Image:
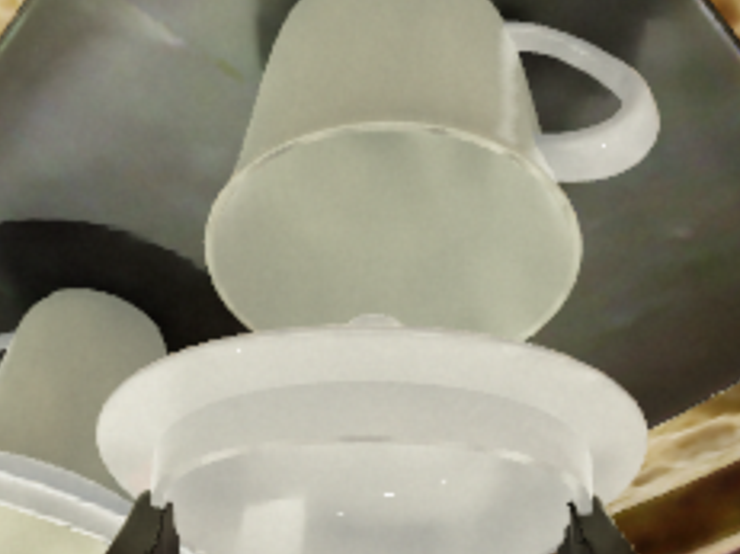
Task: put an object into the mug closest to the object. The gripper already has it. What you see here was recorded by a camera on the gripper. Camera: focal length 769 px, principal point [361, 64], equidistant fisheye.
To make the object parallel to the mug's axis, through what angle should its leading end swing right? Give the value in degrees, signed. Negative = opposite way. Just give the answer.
1
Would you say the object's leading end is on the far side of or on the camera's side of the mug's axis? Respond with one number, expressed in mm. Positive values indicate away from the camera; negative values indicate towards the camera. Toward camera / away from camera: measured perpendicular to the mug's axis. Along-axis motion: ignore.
-6.3
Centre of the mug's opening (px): [392, 272]
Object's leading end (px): [374, 323]
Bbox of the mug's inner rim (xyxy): [213, 132, 572, 371]
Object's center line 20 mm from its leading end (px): [373, 406]
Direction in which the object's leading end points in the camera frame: [0.02, -0.56, 0.83]
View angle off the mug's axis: 49 degrees
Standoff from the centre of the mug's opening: 19.8 mm
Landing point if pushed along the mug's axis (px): [376, 254]
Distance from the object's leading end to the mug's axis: 7.3 mm
